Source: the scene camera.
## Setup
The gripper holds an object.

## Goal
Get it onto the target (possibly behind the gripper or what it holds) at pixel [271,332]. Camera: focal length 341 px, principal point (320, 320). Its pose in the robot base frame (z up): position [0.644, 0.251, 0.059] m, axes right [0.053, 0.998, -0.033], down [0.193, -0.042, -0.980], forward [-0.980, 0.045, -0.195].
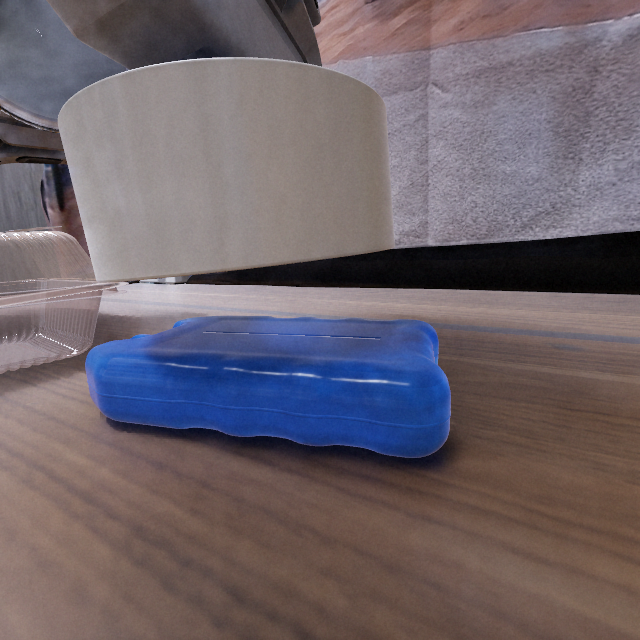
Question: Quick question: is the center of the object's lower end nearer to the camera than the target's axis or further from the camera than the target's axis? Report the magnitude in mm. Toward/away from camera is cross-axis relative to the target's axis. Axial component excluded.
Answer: Further, 8.4 mm
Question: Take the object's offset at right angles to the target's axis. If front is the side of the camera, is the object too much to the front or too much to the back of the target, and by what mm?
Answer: Too much to the back, 8.4 mm.
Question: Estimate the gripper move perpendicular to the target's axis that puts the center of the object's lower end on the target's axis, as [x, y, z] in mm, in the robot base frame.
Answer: [7.8, 5.4, 0.0]
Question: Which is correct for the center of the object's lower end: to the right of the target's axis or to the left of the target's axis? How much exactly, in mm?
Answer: Left, 4.5 mm
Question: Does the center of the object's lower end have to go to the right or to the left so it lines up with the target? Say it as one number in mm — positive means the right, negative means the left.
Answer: +4.5
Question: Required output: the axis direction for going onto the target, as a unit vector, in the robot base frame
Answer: [0.00, 0.00, -1.00]
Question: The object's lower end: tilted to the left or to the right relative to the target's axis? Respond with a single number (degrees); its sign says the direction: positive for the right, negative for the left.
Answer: +4
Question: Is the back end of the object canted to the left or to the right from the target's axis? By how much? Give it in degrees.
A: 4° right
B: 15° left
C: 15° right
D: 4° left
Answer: D
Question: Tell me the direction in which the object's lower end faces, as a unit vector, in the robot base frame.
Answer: [-0.01, 0.08, -1.00]
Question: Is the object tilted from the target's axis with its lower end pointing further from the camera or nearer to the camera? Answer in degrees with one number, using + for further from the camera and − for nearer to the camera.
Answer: 0
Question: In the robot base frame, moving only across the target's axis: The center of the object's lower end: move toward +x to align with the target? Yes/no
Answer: Yes
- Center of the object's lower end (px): (255, 262)
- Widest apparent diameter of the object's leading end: 299 px
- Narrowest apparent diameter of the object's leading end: 8 px
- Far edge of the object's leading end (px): (257, 259)
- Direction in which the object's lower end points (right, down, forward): [0.11, 0.97, 0.21]
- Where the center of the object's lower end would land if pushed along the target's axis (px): (260, 329)
